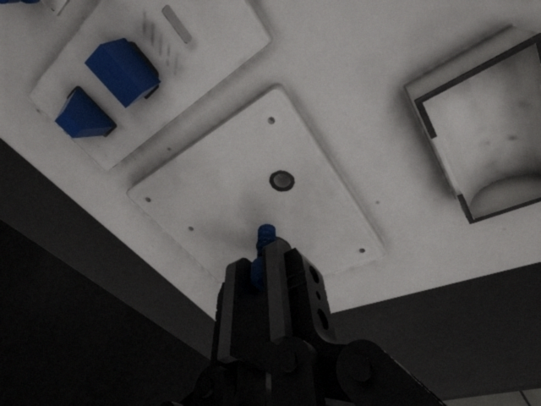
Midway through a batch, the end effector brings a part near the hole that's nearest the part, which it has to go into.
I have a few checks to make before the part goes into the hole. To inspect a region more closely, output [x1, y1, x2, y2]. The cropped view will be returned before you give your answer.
[210, 140, 330, 260]
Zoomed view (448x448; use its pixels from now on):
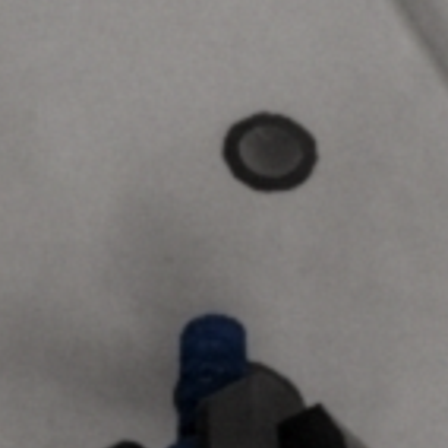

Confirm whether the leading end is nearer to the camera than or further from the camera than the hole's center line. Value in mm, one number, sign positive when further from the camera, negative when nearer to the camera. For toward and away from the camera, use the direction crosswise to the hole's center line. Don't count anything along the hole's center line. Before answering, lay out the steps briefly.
Leading end at (213, 335), hole at (269, 153)
Gap along the axis ≈ 29.3 mm
Pushed straight in, it lands at (250, 197)
Its miss has a component of 47.1 px further from the camera
Scale that way ≈ 6.02 px/mm
Offset = 47.1 / 6.02 = 7.8 mm
Final answer: 7.8

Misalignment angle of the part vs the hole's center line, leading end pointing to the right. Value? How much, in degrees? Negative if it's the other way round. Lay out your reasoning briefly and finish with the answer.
Leading end at (213, 335)
10 mm back along its center line: (213, 398)
If it were straight, that would be at (197, 393)
The difference has a component of 16.8 px to the right
At about 8.86 px/mm, that's 16.8 / 8.86 = 1.9 mm
Its back end leans asin(1.9 / 10) = 11° that way, so its leading end points to the left
Final answer: -11

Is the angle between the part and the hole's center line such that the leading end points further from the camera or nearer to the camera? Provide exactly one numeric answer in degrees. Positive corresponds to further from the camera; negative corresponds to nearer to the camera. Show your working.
Leading end at (213, 335)
10 mm back along its center line: (213, 398)
If it were straight, that would be at (197, 393)
The difference has a component of 1.3 px further from the camera
At about 6.29 px/mm, that's 1.3 / 6.29 = 0.2 mm
Its back end leans asin(0.2 / 10) = 1° that way, so its leading end points nearer to the camera
Final answer: -1

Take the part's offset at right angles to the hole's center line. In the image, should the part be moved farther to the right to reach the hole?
Yes

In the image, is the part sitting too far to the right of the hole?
No

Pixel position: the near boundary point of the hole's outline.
(276, 126)

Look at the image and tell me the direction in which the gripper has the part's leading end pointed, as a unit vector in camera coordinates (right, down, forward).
[-0.01, -0.64, 0.77]

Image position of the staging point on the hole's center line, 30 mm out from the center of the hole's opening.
(233, 292)

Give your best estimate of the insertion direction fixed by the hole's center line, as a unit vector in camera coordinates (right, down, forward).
[0.17, -0.59, 0.79]

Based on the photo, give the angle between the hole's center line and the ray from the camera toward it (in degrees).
33

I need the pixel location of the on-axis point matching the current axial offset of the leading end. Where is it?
(234, 288)
